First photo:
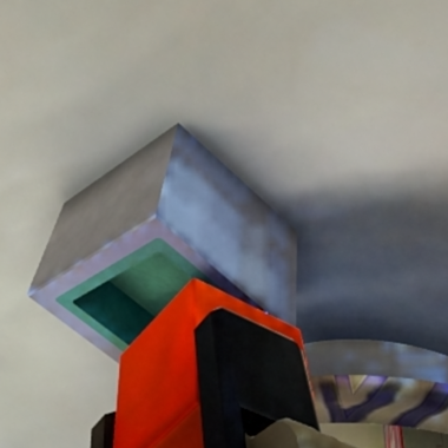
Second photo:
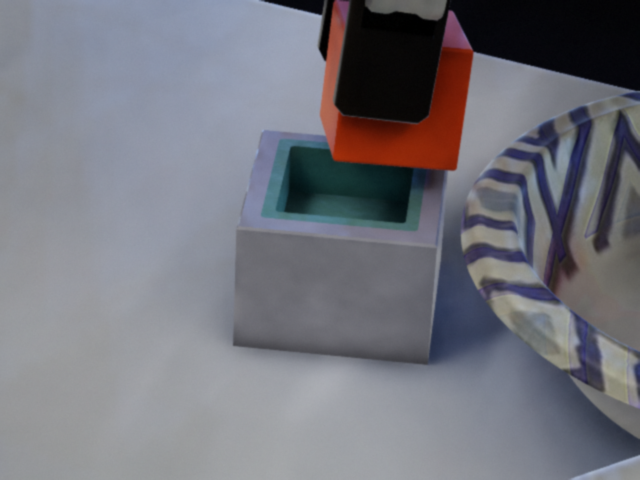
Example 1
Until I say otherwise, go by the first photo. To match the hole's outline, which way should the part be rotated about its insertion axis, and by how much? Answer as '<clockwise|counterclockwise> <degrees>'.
clockwise 11.6
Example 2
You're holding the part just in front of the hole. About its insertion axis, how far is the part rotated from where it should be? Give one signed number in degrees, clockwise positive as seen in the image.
-11.6°
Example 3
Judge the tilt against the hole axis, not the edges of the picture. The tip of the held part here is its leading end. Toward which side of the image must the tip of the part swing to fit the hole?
Right
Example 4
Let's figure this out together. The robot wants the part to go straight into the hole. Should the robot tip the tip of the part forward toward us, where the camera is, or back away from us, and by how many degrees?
Forward toward us, 5.2 degrees.
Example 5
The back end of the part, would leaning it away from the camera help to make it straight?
Yes
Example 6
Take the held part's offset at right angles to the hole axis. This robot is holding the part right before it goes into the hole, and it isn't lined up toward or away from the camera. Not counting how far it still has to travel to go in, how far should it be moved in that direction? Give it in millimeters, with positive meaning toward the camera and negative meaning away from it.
-1.9 mm
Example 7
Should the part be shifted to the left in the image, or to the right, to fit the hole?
It should be shifted to the left.
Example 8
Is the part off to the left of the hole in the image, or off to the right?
It's off to the right.
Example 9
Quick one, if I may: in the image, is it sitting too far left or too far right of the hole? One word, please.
right
